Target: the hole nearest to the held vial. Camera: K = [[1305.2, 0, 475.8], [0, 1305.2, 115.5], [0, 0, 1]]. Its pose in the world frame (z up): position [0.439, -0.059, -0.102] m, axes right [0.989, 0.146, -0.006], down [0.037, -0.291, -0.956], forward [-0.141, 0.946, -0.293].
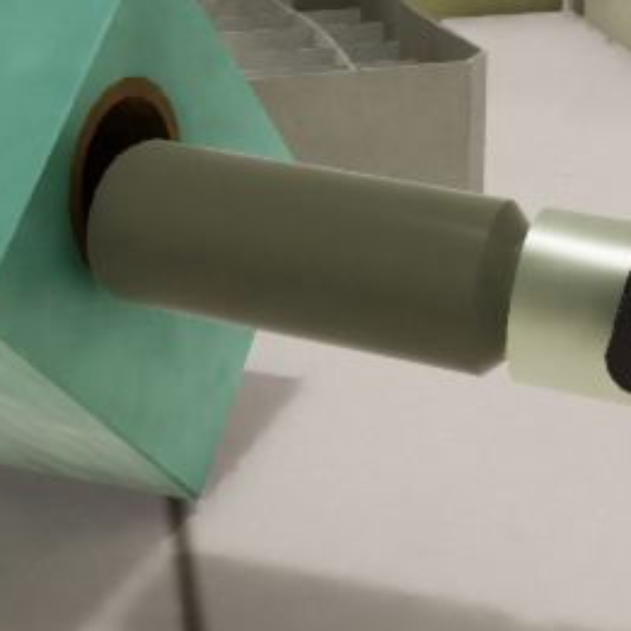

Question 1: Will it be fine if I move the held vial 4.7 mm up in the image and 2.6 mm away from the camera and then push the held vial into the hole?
Not yet. Tilt the held vial's back end 3° up in the image, pivoting on its leading end. Then make that move, and guide it straight in.

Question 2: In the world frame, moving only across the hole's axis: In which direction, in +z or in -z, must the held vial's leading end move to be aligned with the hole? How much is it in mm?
+z, 3.3 mm

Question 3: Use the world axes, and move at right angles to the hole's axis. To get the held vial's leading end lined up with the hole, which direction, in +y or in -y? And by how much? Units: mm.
+y, 4.2 mm

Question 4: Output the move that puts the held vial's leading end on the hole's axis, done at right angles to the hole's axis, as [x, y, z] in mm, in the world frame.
[0.7, 4.2, 3.3]

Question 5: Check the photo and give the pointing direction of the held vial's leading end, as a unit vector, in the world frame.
[-0.98, 0.16, 0.06]

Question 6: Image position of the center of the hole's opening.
[129, 178]

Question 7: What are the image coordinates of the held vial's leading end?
[128, 217]

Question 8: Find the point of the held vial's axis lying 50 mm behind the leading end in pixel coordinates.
[525, 293]

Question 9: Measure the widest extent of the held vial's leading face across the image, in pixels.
160 px

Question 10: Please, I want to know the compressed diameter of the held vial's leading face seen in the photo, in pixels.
81 px

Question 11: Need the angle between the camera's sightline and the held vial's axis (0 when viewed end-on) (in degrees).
60°

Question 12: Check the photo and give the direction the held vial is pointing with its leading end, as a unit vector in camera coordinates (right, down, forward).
[-0.95, -0.14, 0.28]

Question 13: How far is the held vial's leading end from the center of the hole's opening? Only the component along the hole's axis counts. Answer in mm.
2.2 mm

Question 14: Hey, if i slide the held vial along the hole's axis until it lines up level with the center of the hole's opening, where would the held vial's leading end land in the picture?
[112, 216]
